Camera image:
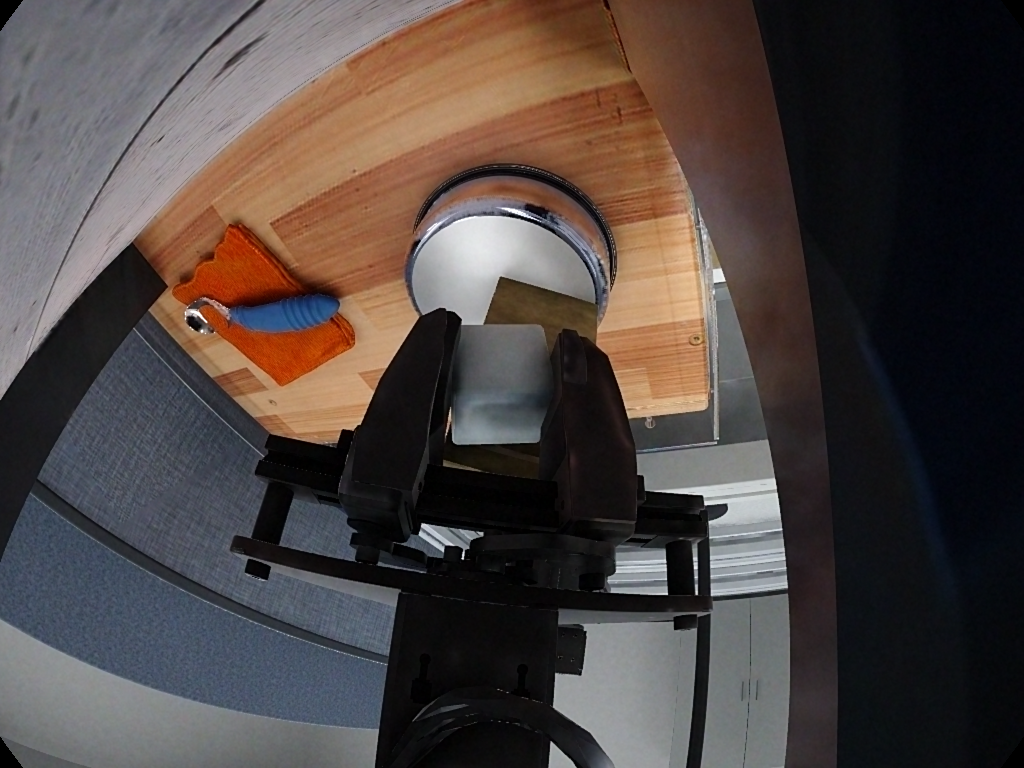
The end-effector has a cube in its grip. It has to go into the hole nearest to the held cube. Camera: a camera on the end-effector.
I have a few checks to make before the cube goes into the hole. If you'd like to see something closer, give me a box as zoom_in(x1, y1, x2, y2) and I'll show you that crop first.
zoom_in(320, 210, 640, 530)
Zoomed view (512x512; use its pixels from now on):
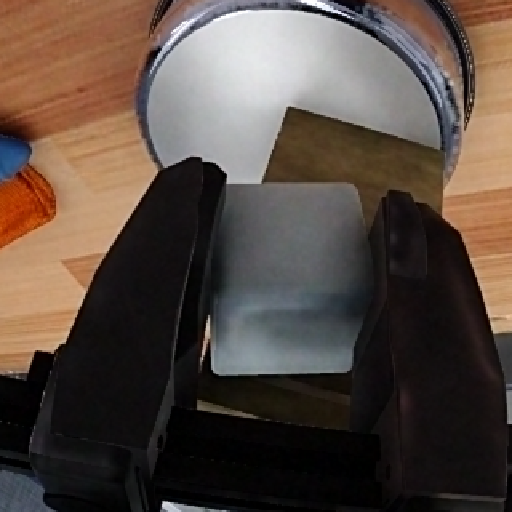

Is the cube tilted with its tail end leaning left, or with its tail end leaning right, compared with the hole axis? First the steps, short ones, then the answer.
Leading end at (276, 321)
20 mm back along its center line: (287, 251)
If it were straight, that would be at (299, 252)
The difference has a component of 10.9 px left
At about 6.25 px/mm, that's 10.9 / 6.25 = 1.7 mm
Its tail end leans asin(1.7 / 20) = 5° that way, so its leading end points right
So: left

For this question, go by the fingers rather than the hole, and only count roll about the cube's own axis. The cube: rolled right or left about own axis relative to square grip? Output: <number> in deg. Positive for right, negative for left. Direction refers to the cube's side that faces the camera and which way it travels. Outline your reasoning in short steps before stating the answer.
Across its leading end, its midline runs from (208, 322) to (342, 319)
Square in the fingers, that would run from (209, 311) to (343, 330)
So it's rolled about 11° right
So: 11

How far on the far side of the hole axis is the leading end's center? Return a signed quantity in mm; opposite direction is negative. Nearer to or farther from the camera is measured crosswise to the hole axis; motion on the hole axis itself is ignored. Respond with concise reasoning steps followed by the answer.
Leading end at (276, 321), hole at (327, 327)
Gap along the axis ≈ 2.2 mm
Pushed straight in, it lands at (274, 327)
Its miss has a component of 19.9 px to the near side
Scale that way ≈ 4.35 px/mm
Offset = 19.9 / 4.35 = 4.6 mm
So: -4.6

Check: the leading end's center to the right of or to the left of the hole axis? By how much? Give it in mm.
left, 9.3 mm

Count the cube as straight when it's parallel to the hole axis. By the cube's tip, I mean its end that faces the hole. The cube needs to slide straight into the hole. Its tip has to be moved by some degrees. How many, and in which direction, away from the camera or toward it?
2 degrees, toward the camera.

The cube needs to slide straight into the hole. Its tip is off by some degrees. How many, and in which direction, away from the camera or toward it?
2 degrees, away from the camera.

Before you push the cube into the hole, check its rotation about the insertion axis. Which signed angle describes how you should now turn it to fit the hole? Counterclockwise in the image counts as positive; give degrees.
-17°

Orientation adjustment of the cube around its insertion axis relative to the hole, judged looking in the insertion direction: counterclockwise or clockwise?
clockwise

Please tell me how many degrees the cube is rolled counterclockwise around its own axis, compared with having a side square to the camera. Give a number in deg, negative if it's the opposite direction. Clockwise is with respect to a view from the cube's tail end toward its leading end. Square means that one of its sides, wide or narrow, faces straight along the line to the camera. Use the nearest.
13

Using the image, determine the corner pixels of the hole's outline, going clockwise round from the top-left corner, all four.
(271, 255), (403, 293), (389, 406), (239, 365)

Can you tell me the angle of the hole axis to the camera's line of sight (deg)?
36°

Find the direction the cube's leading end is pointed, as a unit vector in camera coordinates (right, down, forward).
[-0.13, 0.60, 0.79]
